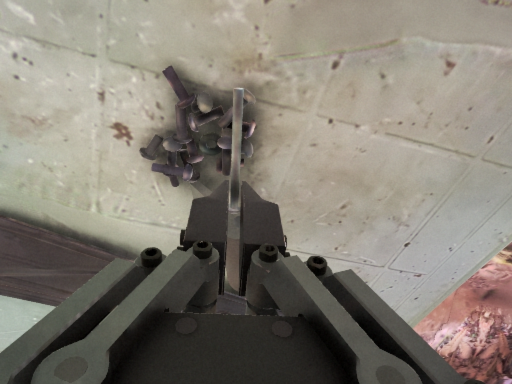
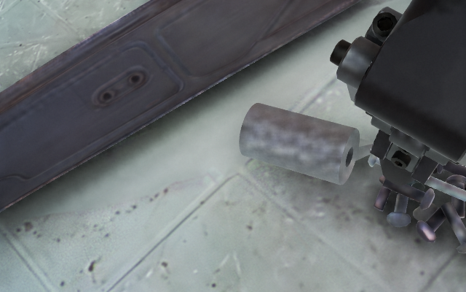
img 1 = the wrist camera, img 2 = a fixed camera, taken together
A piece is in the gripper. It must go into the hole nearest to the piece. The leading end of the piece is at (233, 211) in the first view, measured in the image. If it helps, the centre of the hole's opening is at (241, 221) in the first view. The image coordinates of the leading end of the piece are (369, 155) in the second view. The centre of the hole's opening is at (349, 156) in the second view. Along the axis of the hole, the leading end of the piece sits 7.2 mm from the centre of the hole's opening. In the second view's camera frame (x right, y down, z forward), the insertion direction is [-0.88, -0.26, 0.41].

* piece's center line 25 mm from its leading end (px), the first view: (235, 166)
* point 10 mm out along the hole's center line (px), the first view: (239, 206)
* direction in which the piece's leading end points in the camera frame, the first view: [-0.06, 0.78, 0.63]
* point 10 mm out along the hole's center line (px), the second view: (374, 164)
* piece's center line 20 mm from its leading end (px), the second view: (419, 176)
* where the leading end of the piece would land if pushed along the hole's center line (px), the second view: (352, 150)
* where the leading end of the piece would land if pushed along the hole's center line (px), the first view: (235, 222)

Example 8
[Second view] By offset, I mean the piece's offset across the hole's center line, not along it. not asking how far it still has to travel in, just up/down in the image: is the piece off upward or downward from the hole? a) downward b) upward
b

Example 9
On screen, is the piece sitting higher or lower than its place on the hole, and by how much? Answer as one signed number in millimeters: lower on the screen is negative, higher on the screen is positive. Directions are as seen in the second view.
+3 mm

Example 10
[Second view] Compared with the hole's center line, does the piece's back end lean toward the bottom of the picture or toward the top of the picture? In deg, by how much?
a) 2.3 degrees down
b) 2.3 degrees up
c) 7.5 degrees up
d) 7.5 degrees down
d

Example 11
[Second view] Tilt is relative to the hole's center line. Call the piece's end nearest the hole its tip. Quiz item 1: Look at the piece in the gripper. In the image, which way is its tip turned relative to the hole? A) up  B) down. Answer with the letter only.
A

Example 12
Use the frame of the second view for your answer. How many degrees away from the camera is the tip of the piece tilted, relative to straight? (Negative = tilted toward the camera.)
2.0°

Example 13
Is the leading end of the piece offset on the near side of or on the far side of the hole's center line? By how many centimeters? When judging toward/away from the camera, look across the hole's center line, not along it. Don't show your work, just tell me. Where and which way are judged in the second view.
0.1 cm to the far side

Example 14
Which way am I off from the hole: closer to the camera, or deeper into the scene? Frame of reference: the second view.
Deeper into the scene.
